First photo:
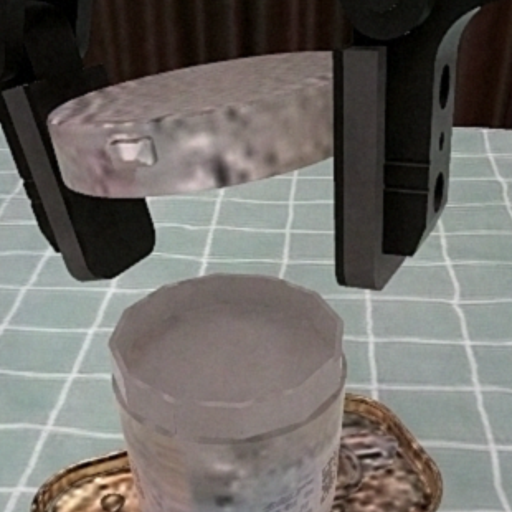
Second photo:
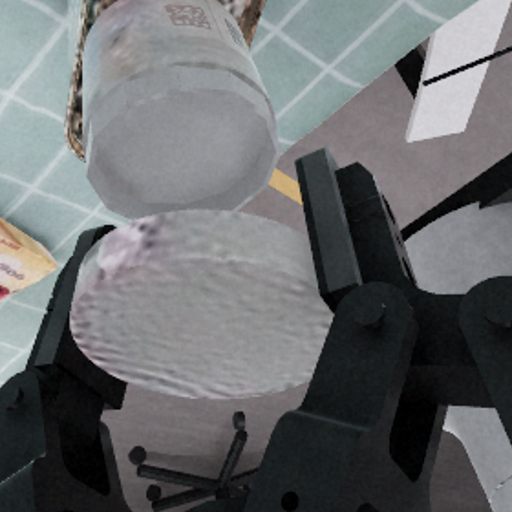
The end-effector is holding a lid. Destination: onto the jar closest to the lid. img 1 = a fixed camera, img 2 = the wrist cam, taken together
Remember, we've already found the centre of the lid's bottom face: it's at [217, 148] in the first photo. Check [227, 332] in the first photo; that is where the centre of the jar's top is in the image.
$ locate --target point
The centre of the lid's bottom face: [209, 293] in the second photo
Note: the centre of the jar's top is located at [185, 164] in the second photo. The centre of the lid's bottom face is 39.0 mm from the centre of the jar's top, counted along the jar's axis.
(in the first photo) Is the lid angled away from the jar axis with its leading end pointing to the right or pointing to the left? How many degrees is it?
7° right
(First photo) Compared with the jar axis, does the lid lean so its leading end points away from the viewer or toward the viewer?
Toward
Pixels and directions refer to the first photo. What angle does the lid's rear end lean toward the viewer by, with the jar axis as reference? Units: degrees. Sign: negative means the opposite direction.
-9
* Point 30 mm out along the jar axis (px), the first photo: [219, 197]
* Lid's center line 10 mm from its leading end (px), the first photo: [206, 89]
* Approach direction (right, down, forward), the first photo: [0.02, 0.79, 0.61]
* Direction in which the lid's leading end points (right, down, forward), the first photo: [0.16, 0.86, 0.48]
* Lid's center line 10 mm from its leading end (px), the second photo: [207, 336]
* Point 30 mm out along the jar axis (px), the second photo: [204, 260]
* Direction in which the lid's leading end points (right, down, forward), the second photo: [0.04, -0.74, 0.68]
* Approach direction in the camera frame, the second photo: [-0.16, -0.71, 0.68]
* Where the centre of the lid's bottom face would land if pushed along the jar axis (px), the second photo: [184, 163]
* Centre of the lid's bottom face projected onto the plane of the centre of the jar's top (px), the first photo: [228, 330]
